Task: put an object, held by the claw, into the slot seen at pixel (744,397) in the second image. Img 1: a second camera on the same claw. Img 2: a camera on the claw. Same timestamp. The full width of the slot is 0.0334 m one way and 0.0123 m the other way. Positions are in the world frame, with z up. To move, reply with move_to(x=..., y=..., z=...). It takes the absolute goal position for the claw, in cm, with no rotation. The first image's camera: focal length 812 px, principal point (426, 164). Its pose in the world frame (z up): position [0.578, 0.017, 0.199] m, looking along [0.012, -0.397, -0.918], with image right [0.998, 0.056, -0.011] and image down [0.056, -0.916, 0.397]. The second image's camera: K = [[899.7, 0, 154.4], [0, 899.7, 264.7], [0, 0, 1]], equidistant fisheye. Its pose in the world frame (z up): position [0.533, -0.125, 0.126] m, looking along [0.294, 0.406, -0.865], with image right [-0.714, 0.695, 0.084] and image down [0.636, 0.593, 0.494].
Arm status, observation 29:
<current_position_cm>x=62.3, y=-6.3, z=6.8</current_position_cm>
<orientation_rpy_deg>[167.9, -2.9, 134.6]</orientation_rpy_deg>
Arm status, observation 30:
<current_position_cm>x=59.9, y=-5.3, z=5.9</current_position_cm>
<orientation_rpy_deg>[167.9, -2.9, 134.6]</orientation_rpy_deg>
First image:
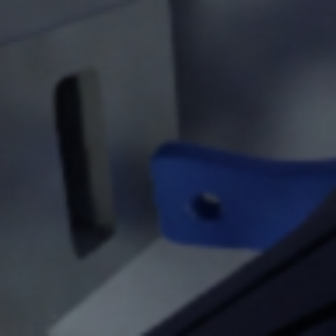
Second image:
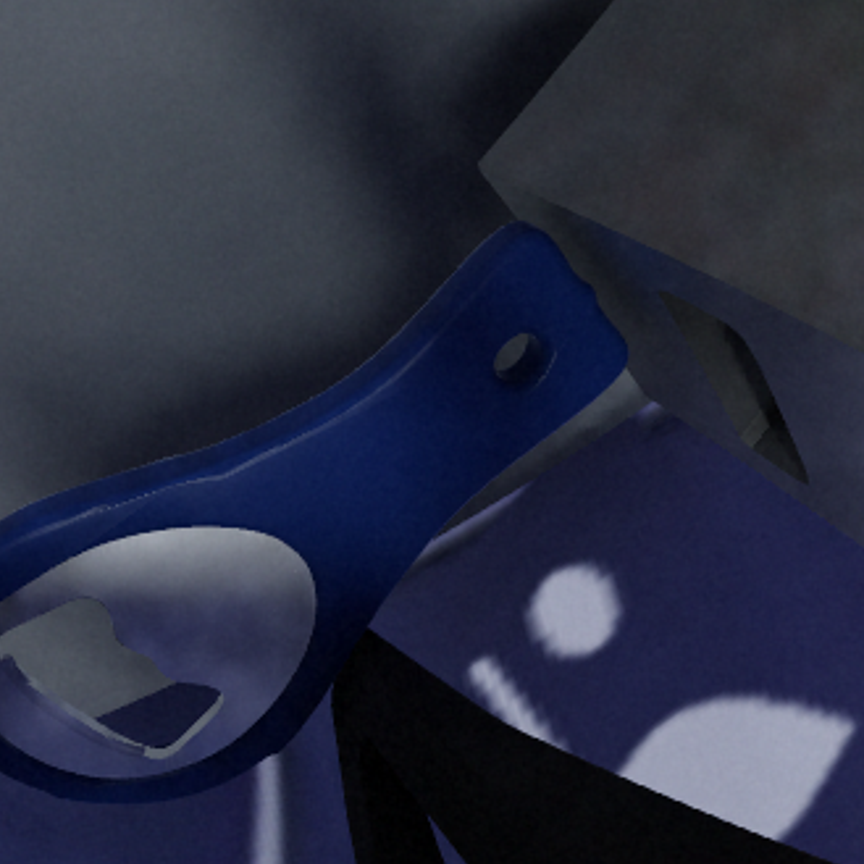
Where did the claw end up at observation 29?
x=62.3, y=-6.3, z=6.8

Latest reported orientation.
[167.9, -2.9, 134.6]
